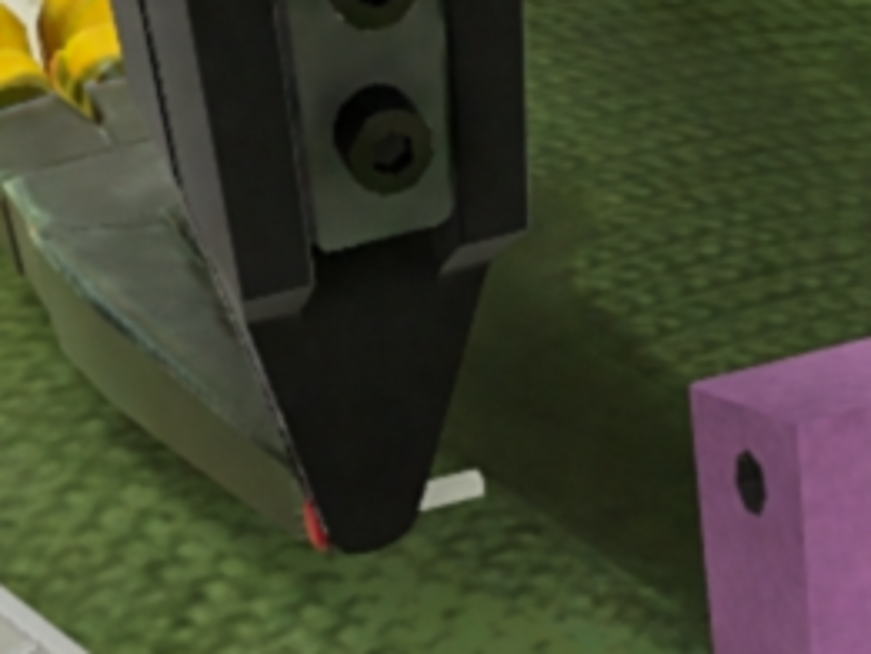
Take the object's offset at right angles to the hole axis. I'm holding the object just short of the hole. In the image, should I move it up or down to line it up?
down
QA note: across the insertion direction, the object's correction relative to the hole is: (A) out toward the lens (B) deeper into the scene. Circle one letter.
A
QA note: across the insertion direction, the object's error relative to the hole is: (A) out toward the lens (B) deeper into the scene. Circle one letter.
B
